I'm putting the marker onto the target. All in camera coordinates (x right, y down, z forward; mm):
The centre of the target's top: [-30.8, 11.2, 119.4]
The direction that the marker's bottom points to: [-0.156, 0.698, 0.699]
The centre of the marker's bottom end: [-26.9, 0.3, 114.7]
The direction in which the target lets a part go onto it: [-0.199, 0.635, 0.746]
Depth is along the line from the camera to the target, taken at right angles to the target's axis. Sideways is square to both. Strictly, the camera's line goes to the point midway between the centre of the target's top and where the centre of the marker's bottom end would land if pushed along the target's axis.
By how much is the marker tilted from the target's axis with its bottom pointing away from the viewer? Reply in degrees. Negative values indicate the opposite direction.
-5
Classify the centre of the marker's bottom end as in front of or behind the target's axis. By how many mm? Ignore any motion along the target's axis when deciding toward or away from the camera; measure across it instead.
behind, 5 mm
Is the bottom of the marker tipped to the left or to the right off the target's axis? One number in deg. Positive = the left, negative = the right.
-2
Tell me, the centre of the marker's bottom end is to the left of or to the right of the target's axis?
right
